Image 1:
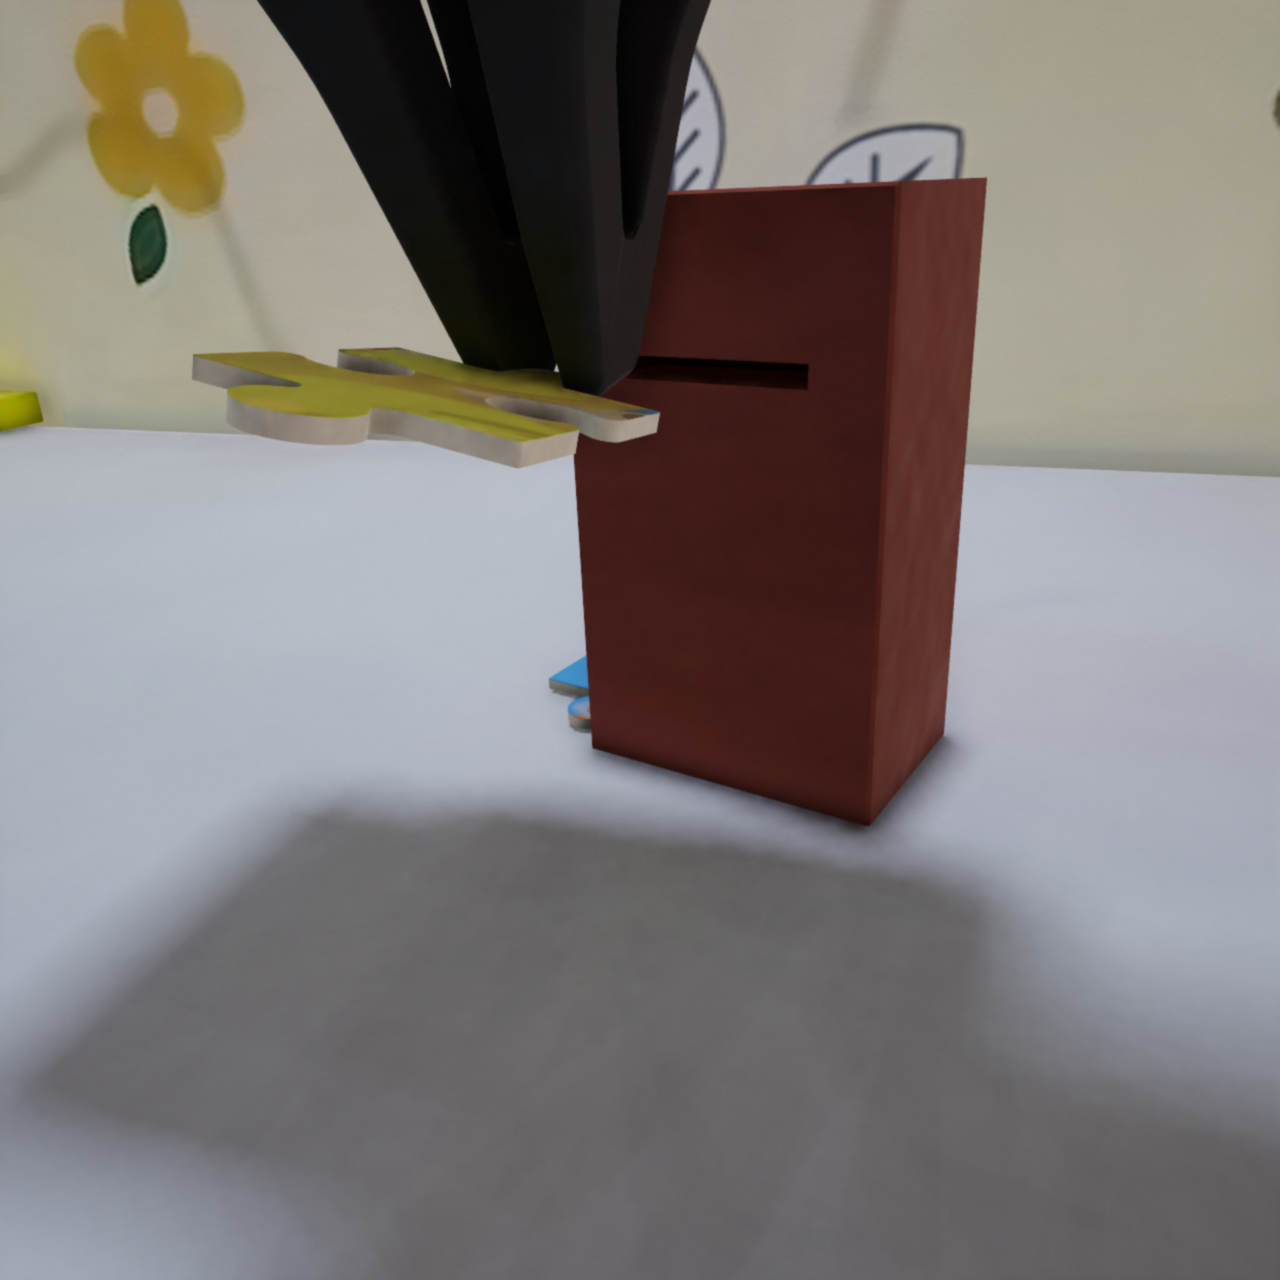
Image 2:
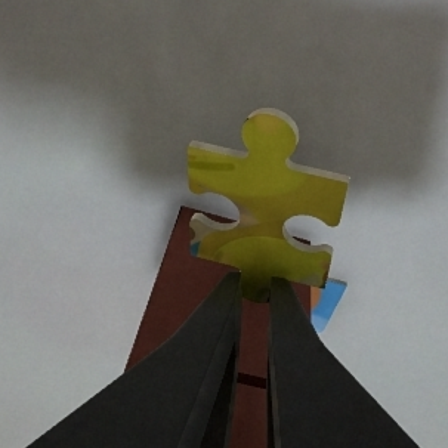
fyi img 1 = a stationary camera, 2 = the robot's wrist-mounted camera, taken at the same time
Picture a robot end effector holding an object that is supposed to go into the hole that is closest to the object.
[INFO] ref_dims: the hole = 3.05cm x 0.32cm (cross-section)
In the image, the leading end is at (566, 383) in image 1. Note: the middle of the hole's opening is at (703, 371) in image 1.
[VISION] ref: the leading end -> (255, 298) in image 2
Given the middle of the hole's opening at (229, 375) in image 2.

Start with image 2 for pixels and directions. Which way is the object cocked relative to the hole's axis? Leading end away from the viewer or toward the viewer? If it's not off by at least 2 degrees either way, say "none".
Away
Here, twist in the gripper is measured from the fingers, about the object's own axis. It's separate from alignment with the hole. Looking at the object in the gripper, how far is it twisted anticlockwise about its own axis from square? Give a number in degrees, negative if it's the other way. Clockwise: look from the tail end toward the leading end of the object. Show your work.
Across its leading end, its midline runs from (240, 295) to (270, 302)
Square in the fingers, that would run from (239, 297) to (270, 299)
So it's rolled about 13° clockwise
Final answer: -13
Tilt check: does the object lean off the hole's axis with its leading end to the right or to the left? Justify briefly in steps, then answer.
Leading end at (255, 298)
30 mm back along its center line: (264, 200)
If it were straight, that would be at (298, 195)
The difference has a component of 28.9 px to the left
At about 5.24 px/mm, that's 28.9 / 5.24 = 5.5 mm
Its tail end leans asin(5.5 / 30) = 11° that way, so its leading end points to the right
Final answer: Right
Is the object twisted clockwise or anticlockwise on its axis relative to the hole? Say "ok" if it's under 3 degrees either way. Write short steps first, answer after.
Across its leading end, its midline runs from (240, 295) to (270, 302)
Matched to the hole, that would run from (239, 297) to (270, 300)
So it's rolled about 10° clockwise
Final answer: Clockwise
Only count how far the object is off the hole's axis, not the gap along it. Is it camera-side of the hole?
Yes.
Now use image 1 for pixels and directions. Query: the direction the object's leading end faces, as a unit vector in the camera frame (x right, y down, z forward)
[0.35, -0.26, 0.90]
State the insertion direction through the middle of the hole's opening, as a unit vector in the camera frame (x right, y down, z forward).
[0.55, -0.34, 0.76]
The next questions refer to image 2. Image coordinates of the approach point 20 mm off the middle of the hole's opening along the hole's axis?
(250, 326)
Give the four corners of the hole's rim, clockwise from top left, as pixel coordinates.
(173, 357), (285, 382), (284, 393), (170, 367)
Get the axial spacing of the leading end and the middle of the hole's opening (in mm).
33.3
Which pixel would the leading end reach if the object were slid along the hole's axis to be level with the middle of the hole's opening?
(218, 386)
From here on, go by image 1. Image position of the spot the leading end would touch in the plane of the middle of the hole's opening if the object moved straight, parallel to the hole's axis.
(718, 343)
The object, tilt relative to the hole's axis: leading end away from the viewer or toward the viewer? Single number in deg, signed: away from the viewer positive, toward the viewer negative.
14
